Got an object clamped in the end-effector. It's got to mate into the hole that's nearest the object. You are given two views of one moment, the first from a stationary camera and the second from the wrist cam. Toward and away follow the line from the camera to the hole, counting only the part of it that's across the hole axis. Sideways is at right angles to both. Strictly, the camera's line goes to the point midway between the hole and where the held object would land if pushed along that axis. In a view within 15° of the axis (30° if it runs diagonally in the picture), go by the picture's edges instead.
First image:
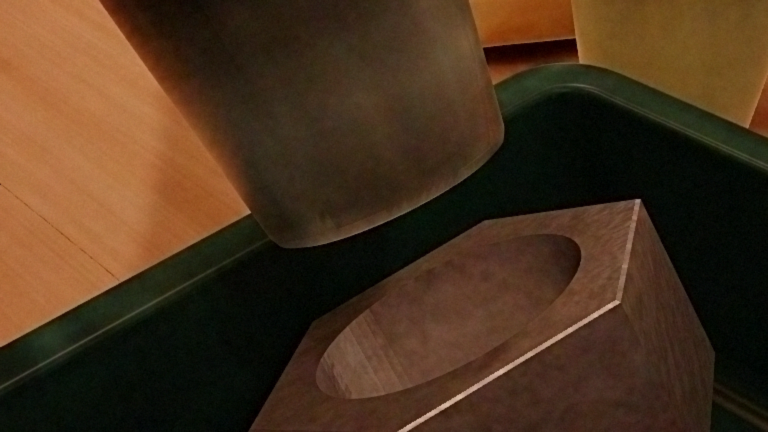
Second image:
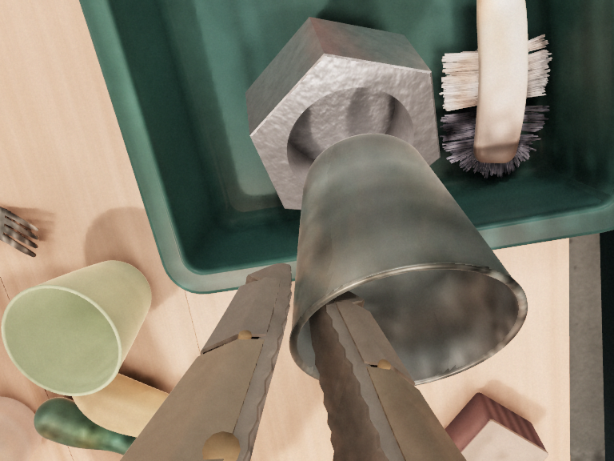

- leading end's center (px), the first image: (391, 191)
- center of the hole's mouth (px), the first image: (446, 312)
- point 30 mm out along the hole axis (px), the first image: (384, 198)
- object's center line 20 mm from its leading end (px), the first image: (351, 109)
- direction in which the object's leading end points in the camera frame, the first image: [0.43, 0.88, 0.22]
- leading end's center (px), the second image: (363, 181)
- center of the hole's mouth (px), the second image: (350, 147)
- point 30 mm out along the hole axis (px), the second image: (364, 184)
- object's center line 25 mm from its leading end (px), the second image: (374, 220)
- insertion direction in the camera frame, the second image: [-0.15, -0.70, 0.70]
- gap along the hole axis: 31.3 mm
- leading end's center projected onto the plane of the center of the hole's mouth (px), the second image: (349, 142)
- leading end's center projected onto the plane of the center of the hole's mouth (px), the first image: (455, 311)

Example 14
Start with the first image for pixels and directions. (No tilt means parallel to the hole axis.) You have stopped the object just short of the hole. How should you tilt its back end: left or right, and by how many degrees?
Left, 2°

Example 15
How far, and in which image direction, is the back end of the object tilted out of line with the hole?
2° to the right

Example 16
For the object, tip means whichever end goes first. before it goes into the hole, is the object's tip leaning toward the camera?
yes

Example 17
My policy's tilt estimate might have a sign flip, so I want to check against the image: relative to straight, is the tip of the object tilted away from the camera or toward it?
The tip is tilted toward the camera.

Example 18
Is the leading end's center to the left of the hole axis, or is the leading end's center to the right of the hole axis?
right

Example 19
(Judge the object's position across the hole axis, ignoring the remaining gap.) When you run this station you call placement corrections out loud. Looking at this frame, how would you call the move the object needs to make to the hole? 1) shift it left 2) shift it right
1

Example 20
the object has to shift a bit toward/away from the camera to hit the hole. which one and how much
away, 2.4 mm

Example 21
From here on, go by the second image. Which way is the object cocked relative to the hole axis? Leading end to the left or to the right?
right

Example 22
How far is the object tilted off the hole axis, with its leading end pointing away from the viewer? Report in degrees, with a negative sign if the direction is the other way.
-1
